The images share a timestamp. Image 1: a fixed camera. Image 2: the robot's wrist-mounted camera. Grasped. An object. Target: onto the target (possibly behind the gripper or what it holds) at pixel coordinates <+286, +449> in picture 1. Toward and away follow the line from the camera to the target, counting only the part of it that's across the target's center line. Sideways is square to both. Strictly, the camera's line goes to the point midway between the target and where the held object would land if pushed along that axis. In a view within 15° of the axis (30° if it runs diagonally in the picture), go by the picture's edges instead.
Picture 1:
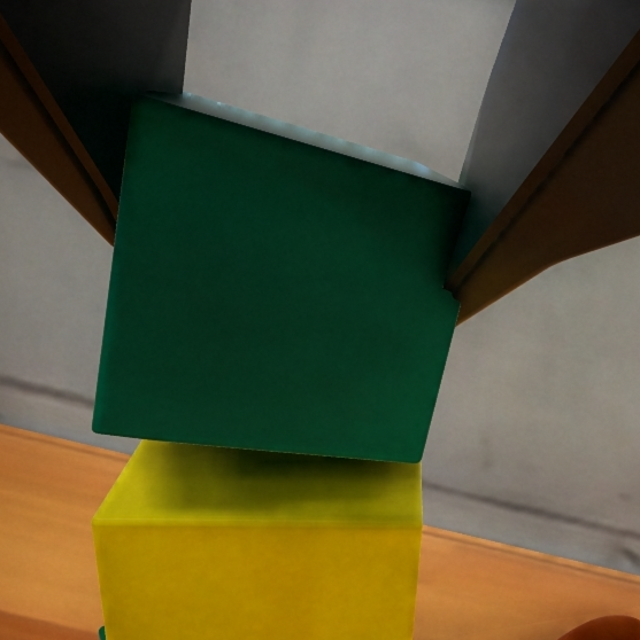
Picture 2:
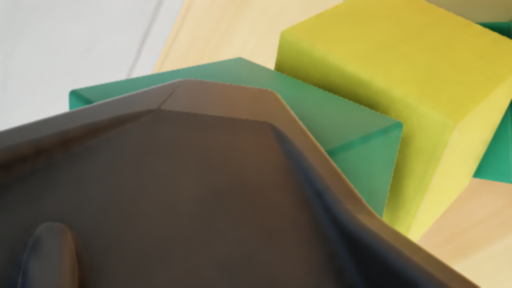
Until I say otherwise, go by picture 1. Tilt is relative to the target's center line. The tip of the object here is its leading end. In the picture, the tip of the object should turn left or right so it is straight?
right
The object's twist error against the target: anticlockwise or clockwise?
The twist error is anticlockwise.
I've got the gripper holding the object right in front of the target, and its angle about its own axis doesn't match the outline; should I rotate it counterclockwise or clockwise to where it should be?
Rotate it 11° clockwise.
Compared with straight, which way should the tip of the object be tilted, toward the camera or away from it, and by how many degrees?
Away from the camera, 5°
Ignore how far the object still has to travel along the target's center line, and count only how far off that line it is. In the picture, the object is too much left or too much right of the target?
Too much left
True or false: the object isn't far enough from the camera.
False
